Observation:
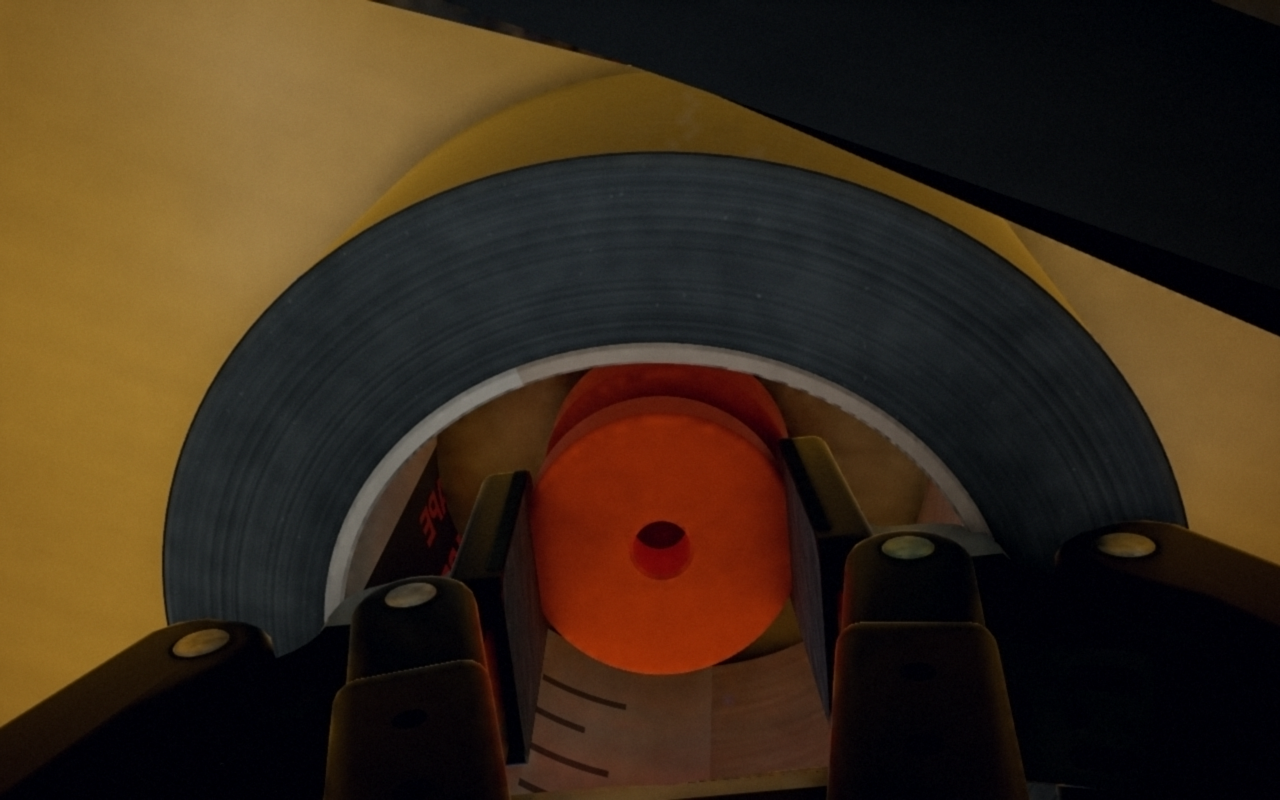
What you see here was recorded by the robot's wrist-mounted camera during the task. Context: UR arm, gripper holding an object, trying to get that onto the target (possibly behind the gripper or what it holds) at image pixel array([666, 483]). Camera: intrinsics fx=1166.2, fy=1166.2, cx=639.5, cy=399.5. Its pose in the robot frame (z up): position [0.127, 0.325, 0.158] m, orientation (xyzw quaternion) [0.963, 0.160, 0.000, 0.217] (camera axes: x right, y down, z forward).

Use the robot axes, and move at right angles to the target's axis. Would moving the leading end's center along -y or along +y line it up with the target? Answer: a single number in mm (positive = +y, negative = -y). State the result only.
0.4
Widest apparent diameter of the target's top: 248 px
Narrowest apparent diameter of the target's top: 217 px

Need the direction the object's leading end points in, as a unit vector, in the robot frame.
[-0.02, -0.19, -0.98]
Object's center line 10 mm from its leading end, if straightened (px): (655, 562)

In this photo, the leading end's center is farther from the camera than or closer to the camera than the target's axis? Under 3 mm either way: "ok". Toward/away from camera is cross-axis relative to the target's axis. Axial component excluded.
ok
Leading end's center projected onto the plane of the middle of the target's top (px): (664, 485)
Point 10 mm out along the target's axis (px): (663, 518)
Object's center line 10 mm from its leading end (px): (661, 549)
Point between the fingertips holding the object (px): (660, 526)
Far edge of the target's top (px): (655, 588)
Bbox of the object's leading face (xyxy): [528, 394, 791, 643]

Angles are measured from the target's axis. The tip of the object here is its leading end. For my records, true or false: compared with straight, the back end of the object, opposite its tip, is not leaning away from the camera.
True

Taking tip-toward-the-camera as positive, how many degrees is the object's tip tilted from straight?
-11 degrees

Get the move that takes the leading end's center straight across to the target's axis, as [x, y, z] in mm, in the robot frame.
[0.3, 0.4, 0.0]

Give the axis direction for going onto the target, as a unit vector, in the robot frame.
[0.00, 0.00, -1.00]
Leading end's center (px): (660, 522)

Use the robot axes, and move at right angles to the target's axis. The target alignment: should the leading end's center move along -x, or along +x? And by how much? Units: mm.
0.3 mm +x
